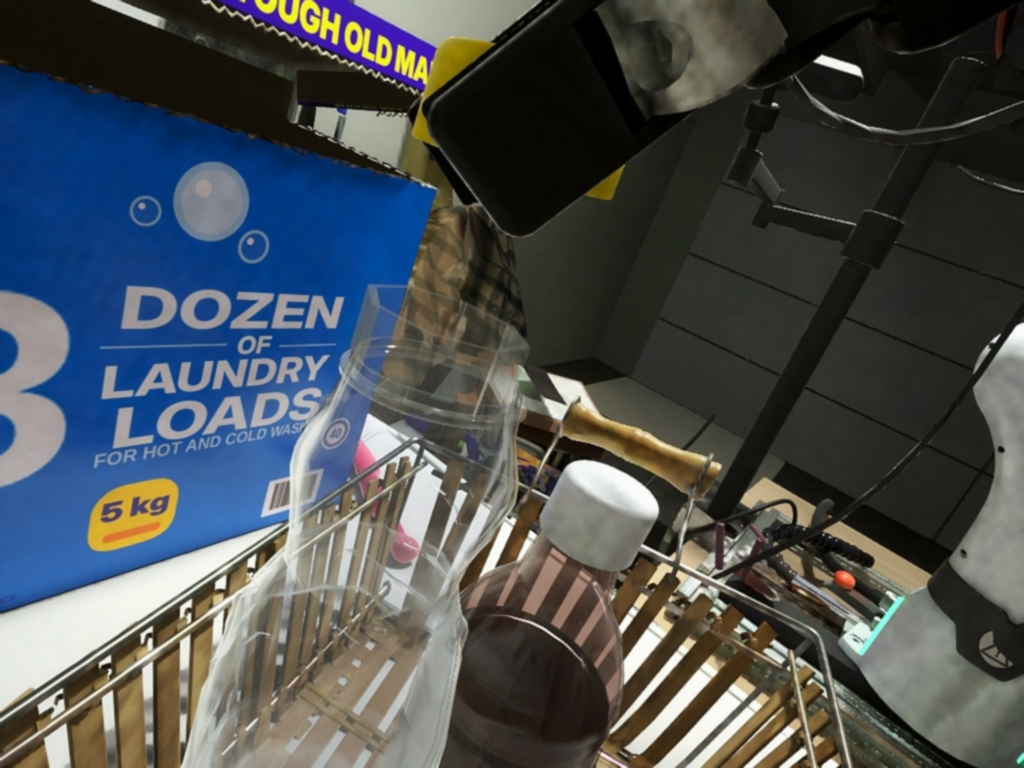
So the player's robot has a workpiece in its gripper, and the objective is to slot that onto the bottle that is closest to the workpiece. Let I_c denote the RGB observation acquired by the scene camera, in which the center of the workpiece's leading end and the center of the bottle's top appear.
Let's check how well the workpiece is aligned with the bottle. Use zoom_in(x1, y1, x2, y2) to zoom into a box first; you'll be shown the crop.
zoom_in(250, 10, 640, 400)
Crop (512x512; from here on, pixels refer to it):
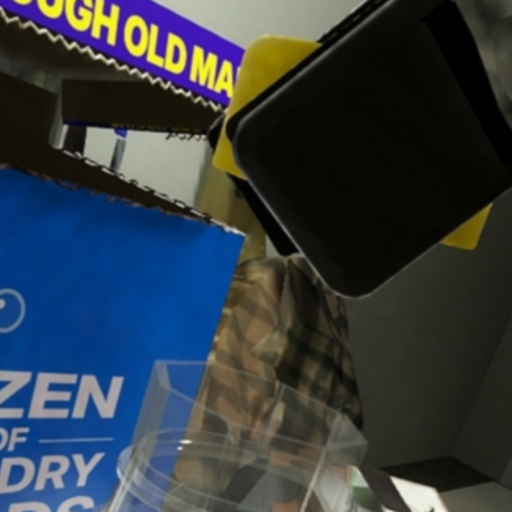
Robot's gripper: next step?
Swing the workpiece's rear end 2.5 degrees to the right, pivoting on its lower end. Move the workpiece 1.9 mm to the left and 5.3 mm nearer to the camera. Then slide it straight on.
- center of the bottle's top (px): (262, 401)
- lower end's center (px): (345, 209)
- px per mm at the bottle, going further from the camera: 1.9
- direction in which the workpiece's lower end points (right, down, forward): [-0.31, 0.89, 0.35]
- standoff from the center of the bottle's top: 26.5 mm
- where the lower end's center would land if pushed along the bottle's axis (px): (279, 397)
